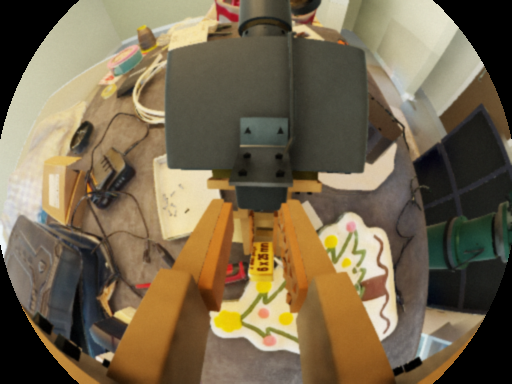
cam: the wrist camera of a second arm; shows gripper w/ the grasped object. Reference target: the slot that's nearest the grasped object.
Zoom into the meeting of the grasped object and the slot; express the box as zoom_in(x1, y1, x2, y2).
zoom_in(220, 190, 320, 290)
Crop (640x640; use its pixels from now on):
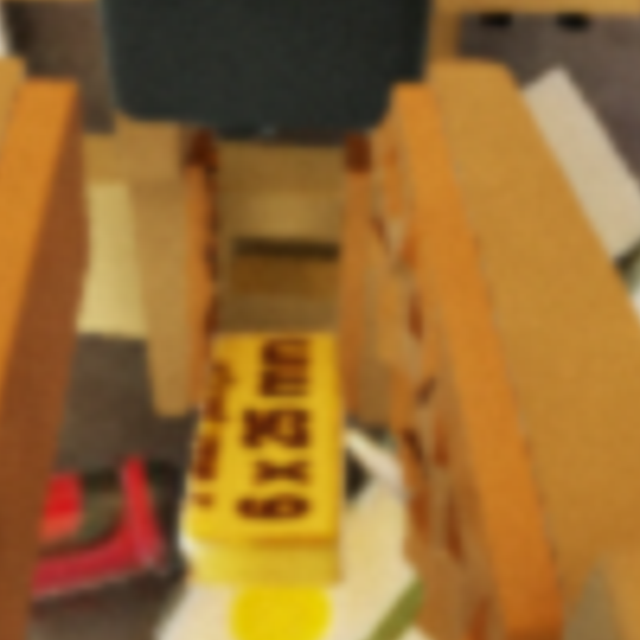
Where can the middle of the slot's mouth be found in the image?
(299, 268)
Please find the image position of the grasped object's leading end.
(279, 350)
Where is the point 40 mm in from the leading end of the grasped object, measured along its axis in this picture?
(258, 553)
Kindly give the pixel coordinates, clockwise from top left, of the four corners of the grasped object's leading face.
(212, 328), (343, 327), (344, 371), (216, 372)
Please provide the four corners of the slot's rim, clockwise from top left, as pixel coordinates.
(229, 235), (373, 242), (367, 300), (227, 292)
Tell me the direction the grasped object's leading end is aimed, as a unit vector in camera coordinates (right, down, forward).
[0.09, -0.29, 0.95]
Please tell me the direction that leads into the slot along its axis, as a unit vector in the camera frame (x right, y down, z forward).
[0.08, -0.27, 0.96]
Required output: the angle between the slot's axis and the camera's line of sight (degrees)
28°
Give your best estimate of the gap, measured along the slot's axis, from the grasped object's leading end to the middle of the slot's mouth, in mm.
3.1 mm
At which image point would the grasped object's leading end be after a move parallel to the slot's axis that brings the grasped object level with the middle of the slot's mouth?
(279, 338)
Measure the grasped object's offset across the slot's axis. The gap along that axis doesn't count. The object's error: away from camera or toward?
Away from the camera.
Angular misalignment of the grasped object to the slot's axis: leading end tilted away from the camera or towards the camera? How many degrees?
towards, 1°
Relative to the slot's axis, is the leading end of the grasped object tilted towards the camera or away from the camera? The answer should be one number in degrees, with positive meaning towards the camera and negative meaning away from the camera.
1
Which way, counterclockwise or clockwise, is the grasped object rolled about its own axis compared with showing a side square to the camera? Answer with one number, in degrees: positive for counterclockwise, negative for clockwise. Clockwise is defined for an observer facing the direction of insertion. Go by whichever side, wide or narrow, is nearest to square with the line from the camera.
7
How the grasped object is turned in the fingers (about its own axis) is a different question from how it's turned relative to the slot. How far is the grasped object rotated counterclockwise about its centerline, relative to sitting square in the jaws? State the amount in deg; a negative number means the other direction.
4
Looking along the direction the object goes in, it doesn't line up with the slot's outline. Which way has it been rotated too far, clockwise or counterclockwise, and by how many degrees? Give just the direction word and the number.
counterclockwise 5
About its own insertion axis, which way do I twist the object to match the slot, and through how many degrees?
Clockwise, through 5 degrees.
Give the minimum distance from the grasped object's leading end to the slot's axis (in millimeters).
11.5 mm
